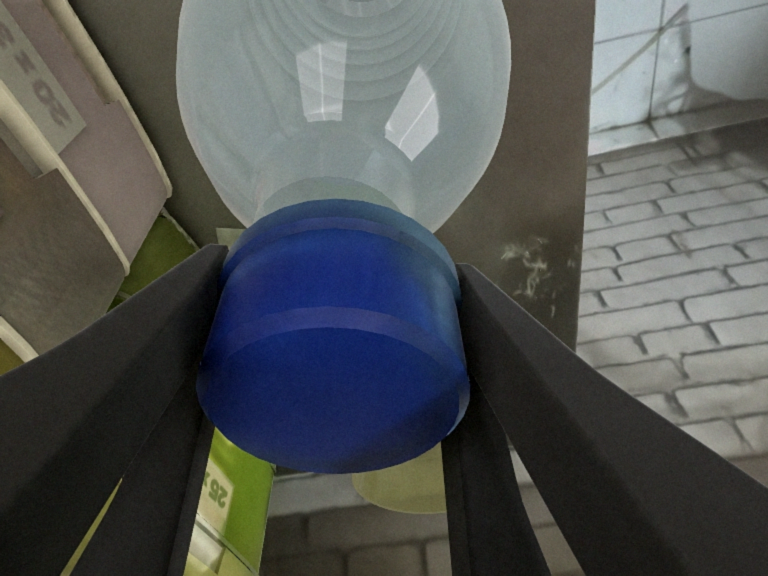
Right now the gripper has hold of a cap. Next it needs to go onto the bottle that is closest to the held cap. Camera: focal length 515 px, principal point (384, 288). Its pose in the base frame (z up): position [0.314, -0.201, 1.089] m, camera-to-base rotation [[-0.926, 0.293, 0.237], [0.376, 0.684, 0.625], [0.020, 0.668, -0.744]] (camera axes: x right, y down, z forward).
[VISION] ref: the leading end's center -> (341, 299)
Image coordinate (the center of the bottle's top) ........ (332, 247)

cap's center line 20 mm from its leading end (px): (334, 412)
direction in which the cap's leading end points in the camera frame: [-0.02, -0.68, 0.74]
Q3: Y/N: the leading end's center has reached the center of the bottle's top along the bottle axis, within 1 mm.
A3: no
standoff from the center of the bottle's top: 10 mm
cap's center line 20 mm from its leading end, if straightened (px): (334, 411)
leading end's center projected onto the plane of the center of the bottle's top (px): (343, 256)
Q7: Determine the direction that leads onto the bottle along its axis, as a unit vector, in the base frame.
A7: [0.00, 0.00, -1.00]
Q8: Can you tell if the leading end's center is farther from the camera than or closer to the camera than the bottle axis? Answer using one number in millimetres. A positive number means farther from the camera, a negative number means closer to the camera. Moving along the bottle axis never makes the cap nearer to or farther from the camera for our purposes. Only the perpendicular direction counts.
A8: 2
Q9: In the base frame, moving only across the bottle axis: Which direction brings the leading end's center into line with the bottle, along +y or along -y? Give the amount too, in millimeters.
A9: -y, 2 mm
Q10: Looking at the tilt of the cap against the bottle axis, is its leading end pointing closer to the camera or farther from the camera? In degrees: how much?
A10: closer, 0.7°
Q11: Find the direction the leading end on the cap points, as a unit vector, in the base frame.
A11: [0.00, -0.01, -1.00]
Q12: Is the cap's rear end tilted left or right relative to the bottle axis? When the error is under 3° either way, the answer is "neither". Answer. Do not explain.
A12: neither
